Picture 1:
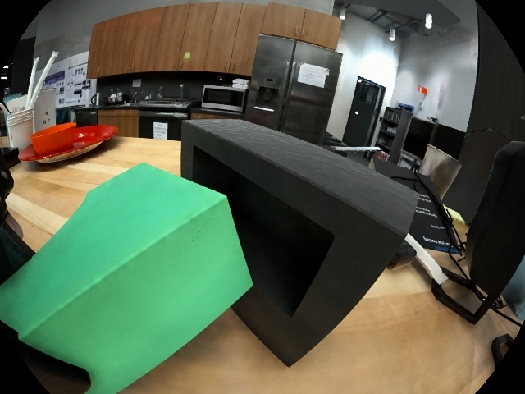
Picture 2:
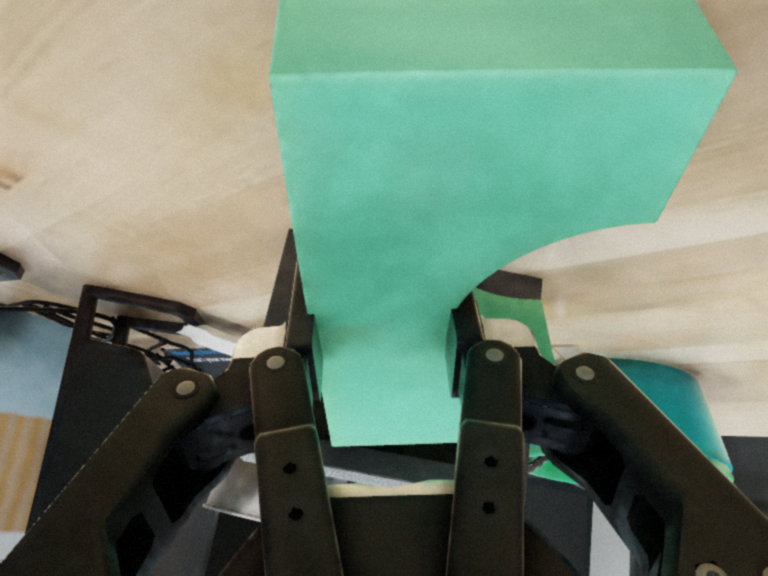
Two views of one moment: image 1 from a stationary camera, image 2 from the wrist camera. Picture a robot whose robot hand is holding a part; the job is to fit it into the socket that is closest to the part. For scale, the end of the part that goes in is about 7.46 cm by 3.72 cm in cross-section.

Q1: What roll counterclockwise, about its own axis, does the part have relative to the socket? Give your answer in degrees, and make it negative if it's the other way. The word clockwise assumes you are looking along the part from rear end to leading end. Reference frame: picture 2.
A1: 11

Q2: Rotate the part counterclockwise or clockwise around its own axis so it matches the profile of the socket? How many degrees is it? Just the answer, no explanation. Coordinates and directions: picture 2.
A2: Clockwise, 11°

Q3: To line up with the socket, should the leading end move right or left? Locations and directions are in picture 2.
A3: Left

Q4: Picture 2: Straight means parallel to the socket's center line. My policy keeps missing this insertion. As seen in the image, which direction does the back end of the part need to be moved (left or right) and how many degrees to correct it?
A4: Right, 5 degrees

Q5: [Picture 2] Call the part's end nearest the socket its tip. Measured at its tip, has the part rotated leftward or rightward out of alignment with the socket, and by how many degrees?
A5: Rightward, 5°

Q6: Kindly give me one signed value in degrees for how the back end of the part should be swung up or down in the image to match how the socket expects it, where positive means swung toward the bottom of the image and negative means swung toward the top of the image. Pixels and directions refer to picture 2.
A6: +14°

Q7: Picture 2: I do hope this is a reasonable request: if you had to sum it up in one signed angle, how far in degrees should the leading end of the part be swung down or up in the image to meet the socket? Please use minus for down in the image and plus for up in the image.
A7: +14°

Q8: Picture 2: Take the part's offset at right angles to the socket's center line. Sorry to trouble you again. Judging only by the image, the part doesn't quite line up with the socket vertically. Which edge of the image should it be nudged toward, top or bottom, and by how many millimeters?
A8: Top, 2.8 mm

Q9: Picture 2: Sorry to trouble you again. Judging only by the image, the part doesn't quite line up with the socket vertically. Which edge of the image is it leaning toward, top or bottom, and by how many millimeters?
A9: Bottom, 2.8 mm
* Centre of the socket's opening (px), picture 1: (233, 221)
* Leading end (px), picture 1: (183, 210)
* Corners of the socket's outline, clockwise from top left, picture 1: (193, 144), (335, 235), (291, 318), (192, 213)
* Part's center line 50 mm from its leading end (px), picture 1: (85, 275)
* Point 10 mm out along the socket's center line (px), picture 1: (211, 228)
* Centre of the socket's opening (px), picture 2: (387, 396)
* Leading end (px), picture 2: (431, 396)
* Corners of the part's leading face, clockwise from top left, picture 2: (333, 356), (522, 351), (539, 441), (331, 447)
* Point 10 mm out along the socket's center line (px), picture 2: (390, 391)
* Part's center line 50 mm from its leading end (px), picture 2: (442, 324)
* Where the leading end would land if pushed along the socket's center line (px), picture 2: (425, 404)
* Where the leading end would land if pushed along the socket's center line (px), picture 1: (214, 202)

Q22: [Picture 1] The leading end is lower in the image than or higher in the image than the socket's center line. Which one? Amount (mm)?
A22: Higher, 9.9 mm

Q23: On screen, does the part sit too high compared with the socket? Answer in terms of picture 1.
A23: Yes
